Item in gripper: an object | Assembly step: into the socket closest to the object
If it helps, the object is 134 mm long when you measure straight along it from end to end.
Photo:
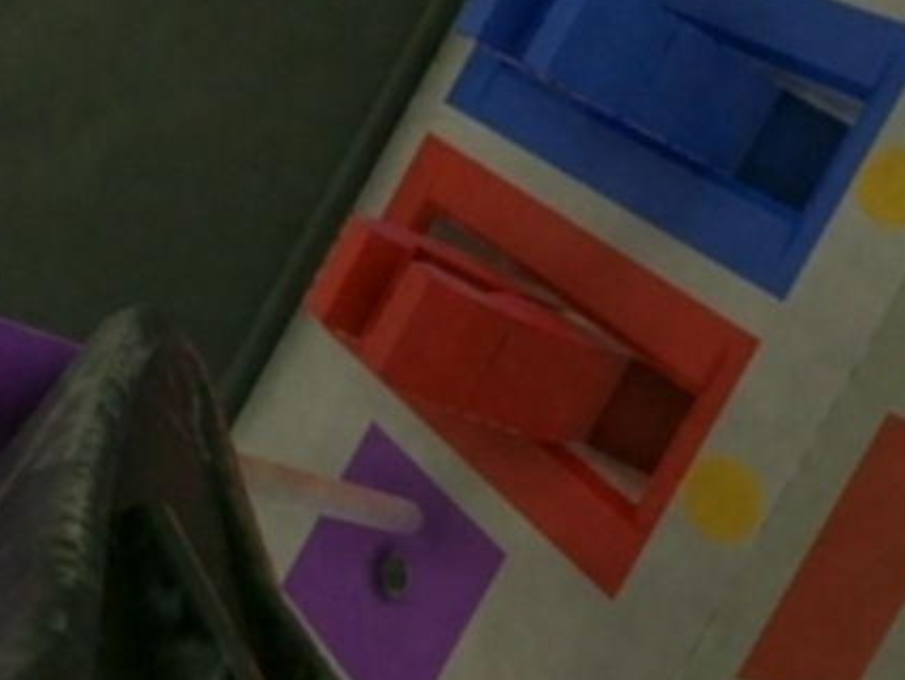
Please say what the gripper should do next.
Tilt the object's rear end 16° away from the camera, pivoting on its leading end. Move the object 8.7 mm down in the image and 8.0 mm away from the camera. Then guide it straight in.
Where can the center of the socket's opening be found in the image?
(385, 572)
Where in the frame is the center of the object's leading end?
(416, 519)
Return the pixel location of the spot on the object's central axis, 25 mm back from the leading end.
(344, 501)
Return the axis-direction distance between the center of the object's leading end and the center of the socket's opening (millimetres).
3.2
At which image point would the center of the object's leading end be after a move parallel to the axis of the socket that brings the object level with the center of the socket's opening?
(429, 523)
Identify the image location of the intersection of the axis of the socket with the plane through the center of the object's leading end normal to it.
(371, 569)
